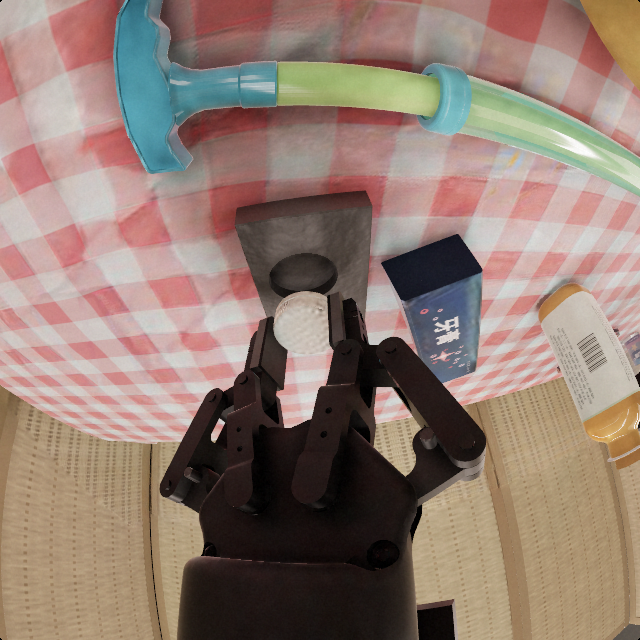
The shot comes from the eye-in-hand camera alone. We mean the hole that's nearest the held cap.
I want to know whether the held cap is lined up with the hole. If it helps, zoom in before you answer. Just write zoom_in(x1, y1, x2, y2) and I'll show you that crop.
zoom_in(220, 200, 350, 330)
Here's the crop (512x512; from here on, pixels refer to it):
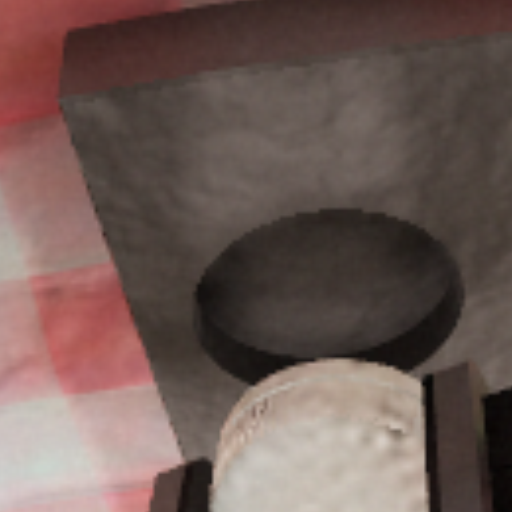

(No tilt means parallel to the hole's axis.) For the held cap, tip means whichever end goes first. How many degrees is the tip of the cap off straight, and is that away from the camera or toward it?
14.8°, away from the camera

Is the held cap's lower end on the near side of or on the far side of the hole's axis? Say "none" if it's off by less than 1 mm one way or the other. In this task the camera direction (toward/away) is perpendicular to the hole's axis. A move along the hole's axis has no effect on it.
Far side

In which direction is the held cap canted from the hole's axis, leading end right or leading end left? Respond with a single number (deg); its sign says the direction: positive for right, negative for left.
6.7

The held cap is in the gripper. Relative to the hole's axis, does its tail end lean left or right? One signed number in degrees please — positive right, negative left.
-6.7
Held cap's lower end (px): (343, 460)
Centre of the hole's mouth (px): (328, 310)
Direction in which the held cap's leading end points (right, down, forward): [0.01, -0.66, 0.76]
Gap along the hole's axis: 20 mm
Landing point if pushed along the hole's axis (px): (331, 353)
